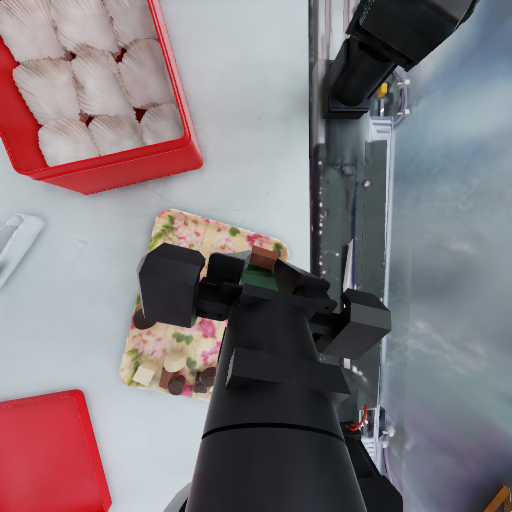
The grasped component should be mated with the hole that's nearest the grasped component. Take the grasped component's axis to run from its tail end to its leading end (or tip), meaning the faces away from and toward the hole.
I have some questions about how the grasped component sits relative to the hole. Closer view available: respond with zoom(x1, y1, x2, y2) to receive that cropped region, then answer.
zoom(200, 200, 300, 300)
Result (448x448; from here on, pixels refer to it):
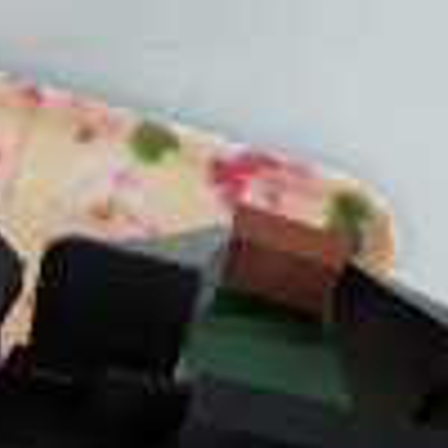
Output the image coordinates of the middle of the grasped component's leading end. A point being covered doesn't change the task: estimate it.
(270, 287)
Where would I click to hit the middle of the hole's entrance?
(267, 305)
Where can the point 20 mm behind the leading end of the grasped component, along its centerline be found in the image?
(290, 235)
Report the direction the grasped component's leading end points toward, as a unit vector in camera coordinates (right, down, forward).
[-0.26, 0.77, 0.58]
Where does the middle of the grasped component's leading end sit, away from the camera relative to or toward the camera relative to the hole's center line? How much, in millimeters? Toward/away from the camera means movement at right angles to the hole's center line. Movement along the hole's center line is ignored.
Hard to tell from this view: somewhere between 6.0 mm toward and 6.0 mm away. A closer look or another angle would help.
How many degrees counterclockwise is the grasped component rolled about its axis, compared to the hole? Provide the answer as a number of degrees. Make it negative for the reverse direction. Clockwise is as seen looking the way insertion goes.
-9
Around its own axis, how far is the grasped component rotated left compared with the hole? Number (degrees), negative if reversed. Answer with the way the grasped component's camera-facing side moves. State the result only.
+9
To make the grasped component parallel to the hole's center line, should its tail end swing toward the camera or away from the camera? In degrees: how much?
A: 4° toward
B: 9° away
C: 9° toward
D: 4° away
B
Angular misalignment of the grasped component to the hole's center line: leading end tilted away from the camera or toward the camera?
Away
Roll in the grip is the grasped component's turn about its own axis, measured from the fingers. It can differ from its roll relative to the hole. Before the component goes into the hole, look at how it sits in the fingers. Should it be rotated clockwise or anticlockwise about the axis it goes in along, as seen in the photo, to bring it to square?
It should be rotated anticlockwise.
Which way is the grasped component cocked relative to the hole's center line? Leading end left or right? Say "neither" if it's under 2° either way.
Left
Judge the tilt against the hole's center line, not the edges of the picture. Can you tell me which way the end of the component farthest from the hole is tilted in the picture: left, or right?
Right
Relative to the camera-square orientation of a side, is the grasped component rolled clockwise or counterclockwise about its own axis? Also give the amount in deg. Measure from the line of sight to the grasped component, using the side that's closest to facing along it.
Counterclockwise, 4°
